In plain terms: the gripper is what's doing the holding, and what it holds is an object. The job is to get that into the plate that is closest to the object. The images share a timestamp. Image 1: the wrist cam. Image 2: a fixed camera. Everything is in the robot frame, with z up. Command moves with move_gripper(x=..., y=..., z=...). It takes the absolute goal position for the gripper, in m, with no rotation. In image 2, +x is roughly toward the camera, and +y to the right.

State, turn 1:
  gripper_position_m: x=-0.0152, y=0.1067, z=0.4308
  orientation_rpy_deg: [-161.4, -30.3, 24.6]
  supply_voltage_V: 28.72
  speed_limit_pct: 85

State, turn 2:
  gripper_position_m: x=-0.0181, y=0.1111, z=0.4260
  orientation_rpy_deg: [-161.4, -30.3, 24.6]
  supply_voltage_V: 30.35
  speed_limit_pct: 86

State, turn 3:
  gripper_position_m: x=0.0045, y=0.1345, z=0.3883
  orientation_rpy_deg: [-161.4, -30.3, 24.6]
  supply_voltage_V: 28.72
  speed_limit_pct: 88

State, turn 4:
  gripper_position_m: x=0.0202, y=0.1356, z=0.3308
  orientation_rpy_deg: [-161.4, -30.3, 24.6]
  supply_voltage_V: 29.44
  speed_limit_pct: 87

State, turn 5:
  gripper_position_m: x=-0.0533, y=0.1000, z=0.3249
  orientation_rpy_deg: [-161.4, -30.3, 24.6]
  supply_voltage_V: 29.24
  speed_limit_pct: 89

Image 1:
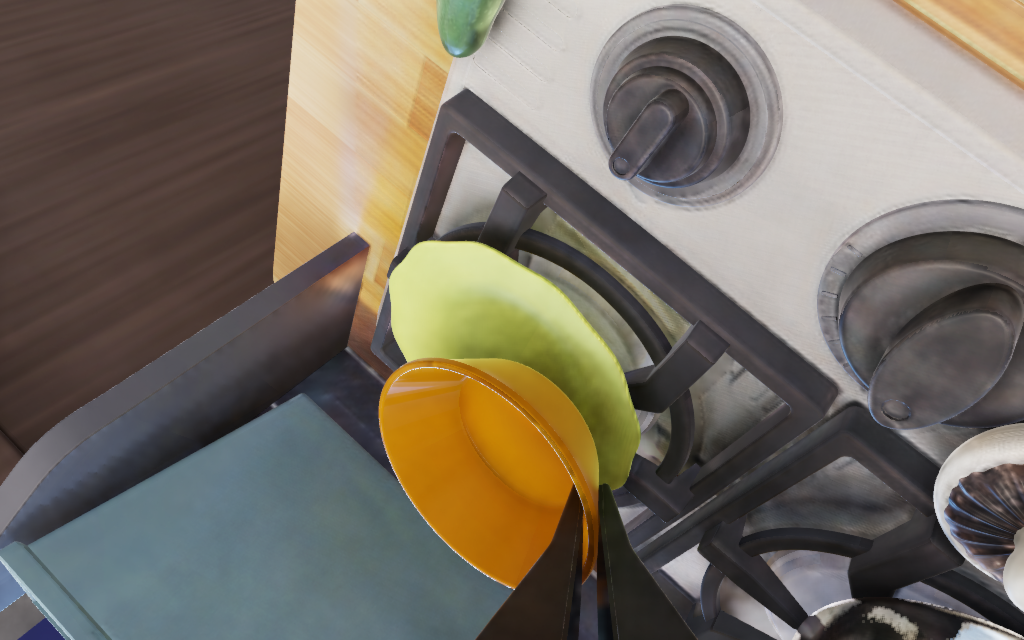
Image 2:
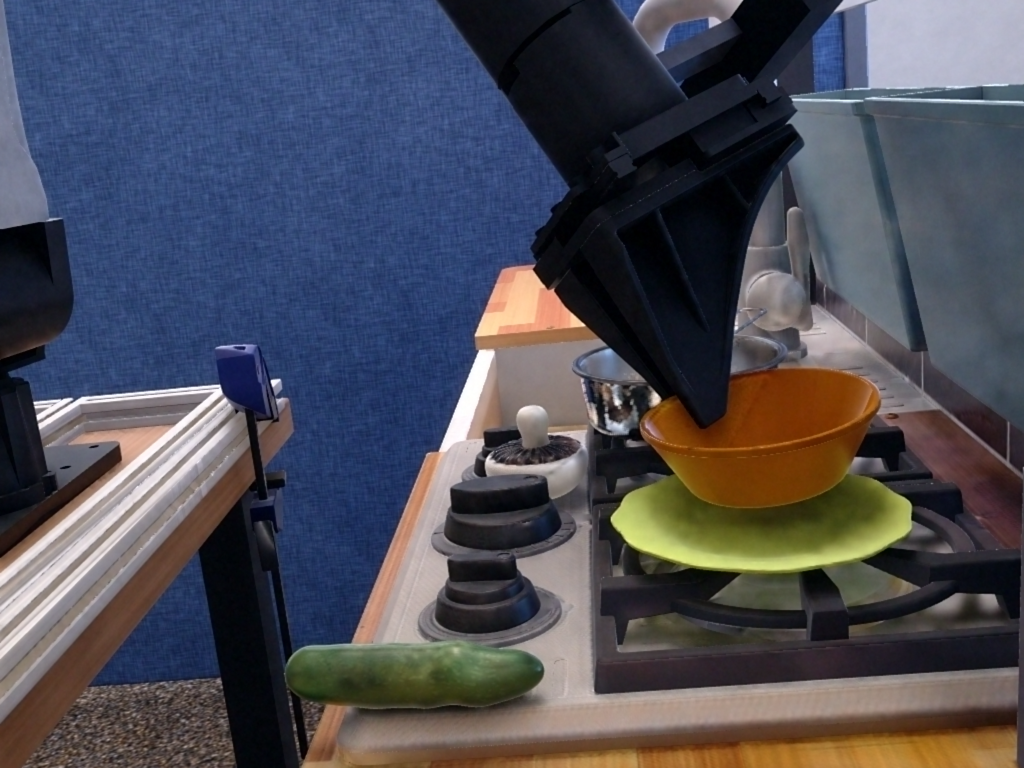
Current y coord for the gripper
0.1000

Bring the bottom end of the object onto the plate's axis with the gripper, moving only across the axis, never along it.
move_gripper(x=-0.0352, y=0.0978, z=0.3249)

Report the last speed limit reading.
89%

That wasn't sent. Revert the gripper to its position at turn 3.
move_gripper(x=0.0045, y=0.1345, z=0.3883)
